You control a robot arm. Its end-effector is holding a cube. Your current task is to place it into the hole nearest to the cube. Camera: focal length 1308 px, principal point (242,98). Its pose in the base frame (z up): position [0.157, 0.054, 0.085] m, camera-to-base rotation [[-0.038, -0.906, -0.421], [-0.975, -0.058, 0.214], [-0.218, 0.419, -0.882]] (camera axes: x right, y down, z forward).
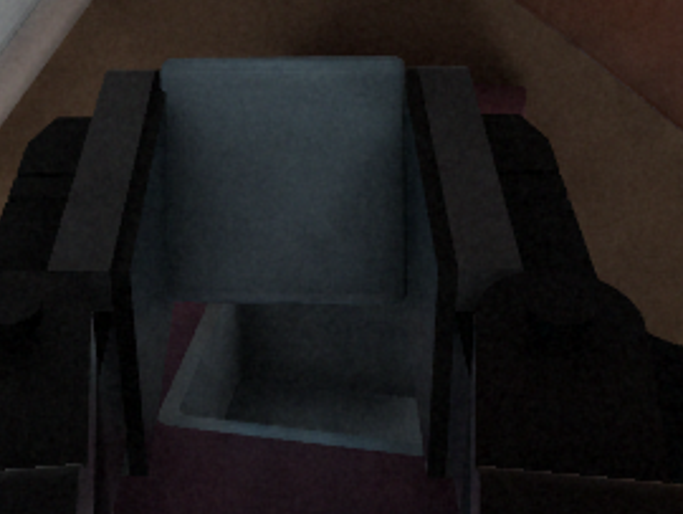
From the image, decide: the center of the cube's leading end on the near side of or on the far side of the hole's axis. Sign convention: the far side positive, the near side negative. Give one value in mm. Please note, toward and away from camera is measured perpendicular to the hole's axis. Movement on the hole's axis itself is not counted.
0.6
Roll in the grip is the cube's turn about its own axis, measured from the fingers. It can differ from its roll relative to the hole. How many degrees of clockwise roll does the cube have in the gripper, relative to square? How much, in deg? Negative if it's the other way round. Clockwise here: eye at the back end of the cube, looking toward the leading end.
4
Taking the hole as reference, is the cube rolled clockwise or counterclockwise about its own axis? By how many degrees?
counterclockwise, 7 degrees
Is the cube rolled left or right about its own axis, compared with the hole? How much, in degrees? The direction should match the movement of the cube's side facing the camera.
right, 7 degrees
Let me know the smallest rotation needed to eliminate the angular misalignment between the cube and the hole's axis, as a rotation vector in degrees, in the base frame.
[0, -23, -4]
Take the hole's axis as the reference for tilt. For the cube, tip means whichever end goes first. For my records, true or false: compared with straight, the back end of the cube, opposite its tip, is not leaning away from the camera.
False
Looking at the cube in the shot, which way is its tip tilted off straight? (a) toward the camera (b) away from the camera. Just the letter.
a
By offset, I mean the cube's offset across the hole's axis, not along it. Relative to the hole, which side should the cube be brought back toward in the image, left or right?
Right
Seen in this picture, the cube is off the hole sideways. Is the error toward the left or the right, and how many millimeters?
Toward the left, 2.9 mm
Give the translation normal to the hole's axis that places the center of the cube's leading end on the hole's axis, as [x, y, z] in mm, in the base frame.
[0.0, -3.0, 0.1]
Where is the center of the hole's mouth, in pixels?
(320,353)
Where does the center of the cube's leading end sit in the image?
(292,285)
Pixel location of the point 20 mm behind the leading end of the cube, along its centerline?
(290,96)
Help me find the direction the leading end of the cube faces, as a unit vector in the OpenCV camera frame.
[0.01, 1.00, 0.02]
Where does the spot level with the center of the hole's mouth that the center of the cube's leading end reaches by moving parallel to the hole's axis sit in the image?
(293,350)
